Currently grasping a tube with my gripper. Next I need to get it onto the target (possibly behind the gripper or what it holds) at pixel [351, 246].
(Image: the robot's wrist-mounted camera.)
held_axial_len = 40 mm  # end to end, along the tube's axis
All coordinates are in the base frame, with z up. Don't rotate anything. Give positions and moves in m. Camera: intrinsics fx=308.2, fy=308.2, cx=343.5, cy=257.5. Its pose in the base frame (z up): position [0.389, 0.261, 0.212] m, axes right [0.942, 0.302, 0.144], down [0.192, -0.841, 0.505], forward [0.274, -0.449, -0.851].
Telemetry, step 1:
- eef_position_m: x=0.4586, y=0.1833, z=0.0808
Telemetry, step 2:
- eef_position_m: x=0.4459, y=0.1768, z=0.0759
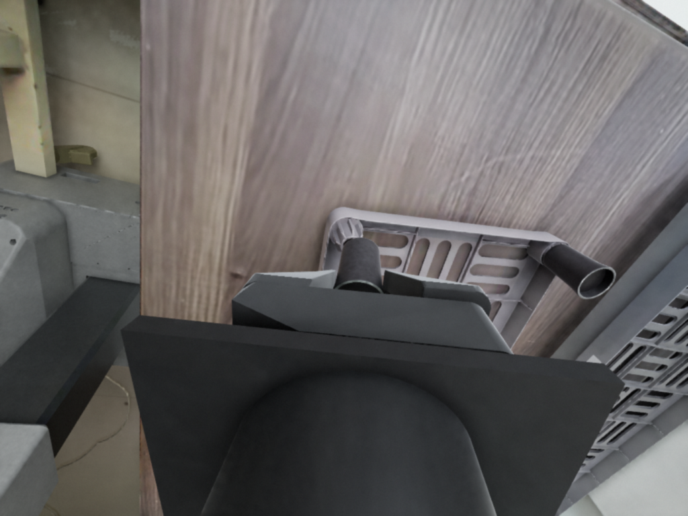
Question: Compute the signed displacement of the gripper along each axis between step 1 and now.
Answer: x=-0.0127, y=-0.0065, z=-0.0049
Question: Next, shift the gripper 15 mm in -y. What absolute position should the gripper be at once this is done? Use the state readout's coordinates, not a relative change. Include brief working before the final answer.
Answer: Now at x=0.4459, y=0.1768, z=0.0759
Move by x=0.0000, y=-0.0150, z=0.0000
x: 0.4459 + 0.0000 = 0.4459
y: 0.1768 - 0.0150 = 0.1618
z: 0.0759 + 0.0000 = 0.0759
=> x=0.4459, y=0.1618, z=0.0759
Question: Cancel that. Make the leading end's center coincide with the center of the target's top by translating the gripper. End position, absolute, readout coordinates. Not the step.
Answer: x=0.4431, y=0.1735, z=0.0650
